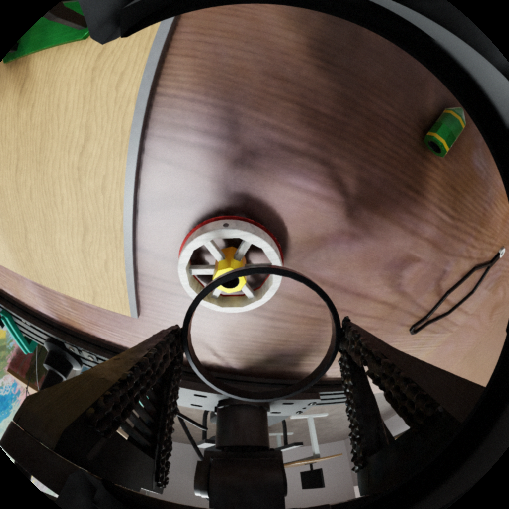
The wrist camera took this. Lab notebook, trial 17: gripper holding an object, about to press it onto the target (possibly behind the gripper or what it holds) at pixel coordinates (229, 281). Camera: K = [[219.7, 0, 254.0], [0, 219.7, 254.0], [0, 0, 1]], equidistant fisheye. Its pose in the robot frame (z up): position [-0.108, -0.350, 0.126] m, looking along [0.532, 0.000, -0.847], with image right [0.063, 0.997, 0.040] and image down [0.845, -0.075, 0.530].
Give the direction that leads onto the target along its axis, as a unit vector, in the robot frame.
[0.00, 0.00, -1.00]

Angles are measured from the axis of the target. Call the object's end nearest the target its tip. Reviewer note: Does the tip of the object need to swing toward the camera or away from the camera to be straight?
The tip needs to swing 23° toward the camera.

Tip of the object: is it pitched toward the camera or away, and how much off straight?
Away, 23°

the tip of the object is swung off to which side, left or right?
right

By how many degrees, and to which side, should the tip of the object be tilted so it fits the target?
3° to the left

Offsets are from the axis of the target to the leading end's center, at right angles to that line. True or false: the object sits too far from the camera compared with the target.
True

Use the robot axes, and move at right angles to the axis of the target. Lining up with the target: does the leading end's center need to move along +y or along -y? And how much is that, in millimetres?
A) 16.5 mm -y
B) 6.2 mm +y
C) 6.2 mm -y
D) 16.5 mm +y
A

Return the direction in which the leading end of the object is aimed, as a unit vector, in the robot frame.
[0.40, 0.01, -0.92]

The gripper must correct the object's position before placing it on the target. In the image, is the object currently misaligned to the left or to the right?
To the right

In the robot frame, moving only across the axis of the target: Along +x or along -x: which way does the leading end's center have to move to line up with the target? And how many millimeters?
3.2 mm -x

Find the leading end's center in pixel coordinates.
(261, 340)

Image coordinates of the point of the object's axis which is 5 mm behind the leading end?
(262, 346)

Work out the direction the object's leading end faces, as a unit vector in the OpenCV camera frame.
[0.00, -0.15, 0.99]

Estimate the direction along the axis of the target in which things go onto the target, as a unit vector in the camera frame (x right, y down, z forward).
[-0.04, -0.53, 0.85]

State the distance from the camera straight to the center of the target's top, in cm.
13.1 cm

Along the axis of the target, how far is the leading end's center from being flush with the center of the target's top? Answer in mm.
41.8 mm

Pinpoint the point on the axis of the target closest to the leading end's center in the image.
(225, 338)

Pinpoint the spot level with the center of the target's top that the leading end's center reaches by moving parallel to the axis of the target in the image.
(257, 283)
